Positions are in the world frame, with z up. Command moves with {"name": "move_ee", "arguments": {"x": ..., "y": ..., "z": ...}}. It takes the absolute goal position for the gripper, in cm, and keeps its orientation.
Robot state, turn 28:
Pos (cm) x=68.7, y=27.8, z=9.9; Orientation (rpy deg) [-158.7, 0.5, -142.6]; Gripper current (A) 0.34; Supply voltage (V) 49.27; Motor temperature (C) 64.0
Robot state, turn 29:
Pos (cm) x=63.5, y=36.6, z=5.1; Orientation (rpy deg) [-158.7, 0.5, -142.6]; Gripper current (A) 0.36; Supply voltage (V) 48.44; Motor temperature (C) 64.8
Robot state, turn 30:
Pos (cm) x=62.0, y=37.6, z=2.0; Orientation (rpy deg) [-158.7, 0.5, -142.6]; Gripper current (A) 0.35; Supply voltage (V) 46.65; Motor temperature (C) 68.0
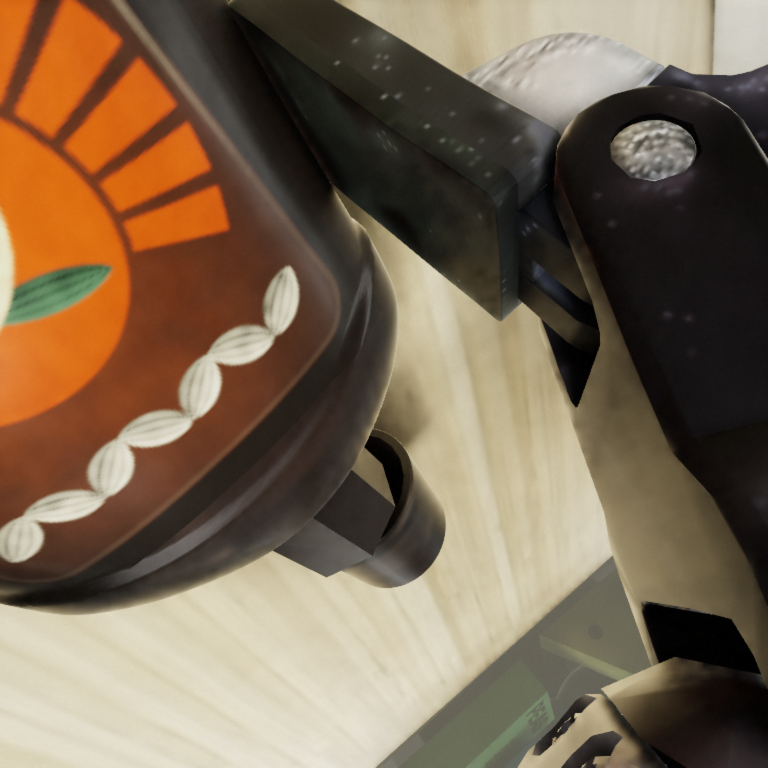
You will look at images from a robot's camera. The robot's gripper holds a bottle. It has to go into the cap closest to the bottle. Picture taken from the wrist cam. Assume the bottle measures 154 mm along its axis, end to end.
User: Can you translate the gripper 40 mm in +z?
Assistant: {"name": "move_ee", "arguments": {"x": 62.0, "y": 37.6, "z": 6.0}}

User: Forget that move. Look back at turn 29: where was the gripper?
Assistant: x=63.5, y=36.6, z=5.1
